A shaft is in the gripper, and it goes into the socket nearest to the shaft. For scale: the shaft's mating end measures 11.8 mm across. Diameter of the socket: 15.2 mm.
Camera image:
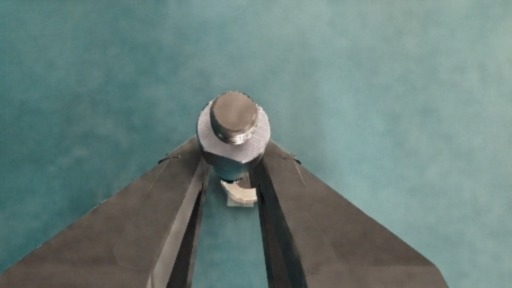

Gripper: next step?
Tilt the shaft's tail end 2° toward the top of the picture, pivoting on its leading end. Shift the shaft 8 mm to the right and 2 mm toward the top of the picture. Then push it straight in.
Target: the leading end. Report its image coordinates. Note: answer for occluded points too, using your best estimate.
(231, 171)
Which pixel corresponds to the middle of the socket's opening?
(248, 172)
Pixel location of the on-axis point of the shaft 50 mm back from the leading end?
(233, 134)
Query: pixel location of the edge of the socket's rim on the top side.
(248, 156)
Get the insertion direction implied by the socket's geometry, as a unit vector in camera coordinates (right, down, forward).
[-0.09, 0.33, 0.94]
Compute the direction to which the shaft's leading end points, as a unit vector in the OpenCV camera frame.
[-0.08, 0.29, 0.95]
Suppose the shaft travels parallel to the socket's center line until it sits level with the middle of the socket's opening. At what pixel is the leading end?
(230, 176)
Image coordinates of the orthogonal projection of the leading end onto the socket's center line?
(249, 167)
